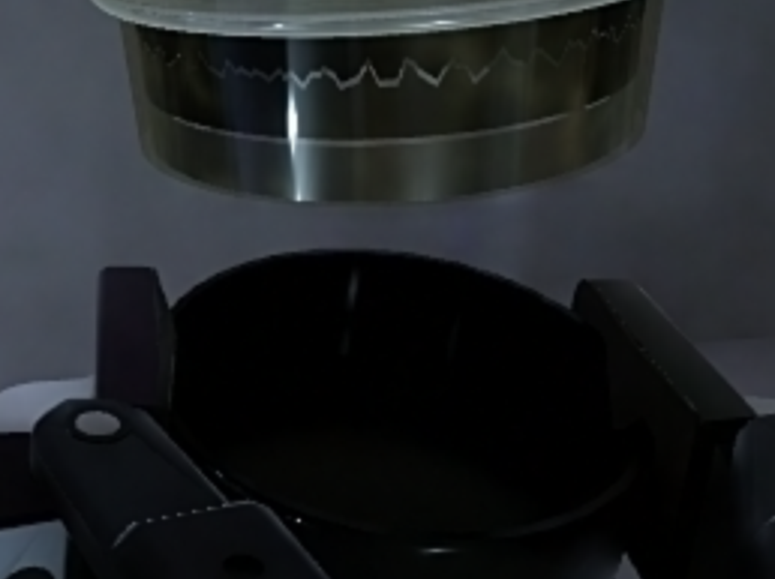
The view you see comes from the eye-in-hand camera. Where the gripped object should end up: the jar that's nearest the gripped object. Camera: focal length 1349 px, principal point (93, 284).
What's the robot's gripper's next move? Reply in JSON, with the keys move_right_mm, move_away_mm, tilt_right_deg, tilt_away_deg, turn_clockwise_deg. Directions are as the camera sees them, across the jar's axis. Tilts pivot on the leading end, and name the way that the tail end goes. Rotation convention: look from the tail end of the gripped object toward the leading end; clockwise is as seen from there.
{"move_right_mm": -0.8, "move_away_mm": -2.7, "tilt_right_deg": 9, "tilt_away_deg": -8, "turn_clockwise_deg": 0}
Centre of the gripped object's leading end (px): (395, 371)
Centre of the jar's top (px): (382, 123)
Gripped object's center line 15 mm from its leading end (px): (376, 477)
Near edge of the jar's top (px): (383, 209)
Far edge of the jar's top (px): (382, 62)
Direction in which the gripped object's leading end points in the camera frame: [0.02, -0.85, -0.53]
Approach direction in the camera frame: [-0.10, -0.92, -0.38]
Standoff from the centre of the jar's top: 29 mm
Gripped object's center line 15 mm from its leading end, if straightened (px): (396, 489)
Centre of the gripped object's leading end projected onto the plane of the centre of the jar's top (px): (391, 115)
